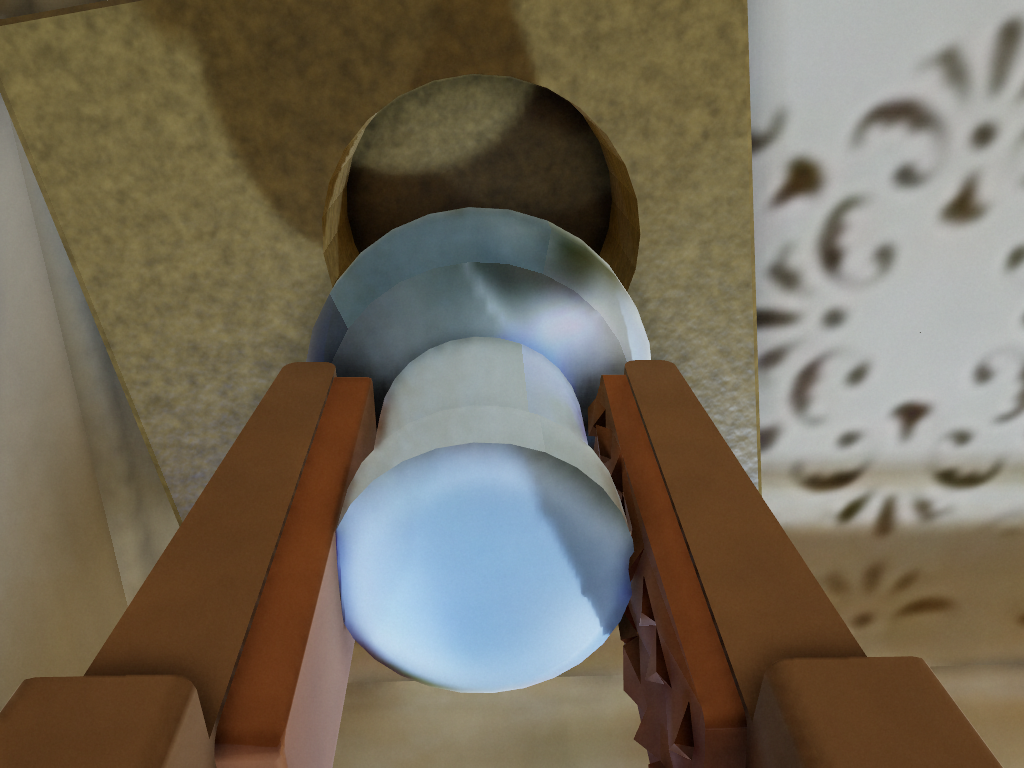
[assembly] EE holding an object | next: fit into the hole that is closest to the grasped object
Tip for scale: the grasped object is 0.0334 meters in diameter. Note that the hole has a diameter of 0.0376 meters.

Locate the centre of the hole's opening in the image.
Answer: [482, 244]

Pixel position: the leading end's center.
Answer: [480, 373]

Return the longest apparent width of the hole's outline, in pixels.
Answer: 318 px

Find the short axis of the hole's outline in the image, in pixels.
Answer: 311 px

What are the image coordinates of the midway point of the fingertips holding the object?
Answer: [481, 433]

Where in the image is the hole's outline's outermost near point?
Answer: [474, 73]

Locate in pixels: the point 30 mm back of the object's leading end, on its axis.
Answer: [483, 549]

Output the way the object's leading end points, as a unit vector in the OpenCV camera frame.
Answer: [-0.04, -0.41, 0.91]

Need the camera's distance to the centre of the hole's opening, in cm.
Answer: 9.5 cm

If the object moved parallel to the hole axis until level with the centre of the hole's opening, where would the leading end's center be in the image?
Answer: [478, 311]

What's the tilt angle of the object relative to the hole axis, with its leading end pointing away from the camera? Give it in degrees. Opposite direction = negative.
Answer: +1

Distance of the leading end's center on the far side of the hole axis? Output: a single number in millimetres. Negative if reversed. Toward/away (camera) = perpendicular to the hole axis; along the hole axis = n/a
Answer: +8.4

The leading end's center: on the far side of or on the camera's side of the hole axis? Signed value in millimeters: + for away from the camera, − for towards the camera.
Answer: +8.4
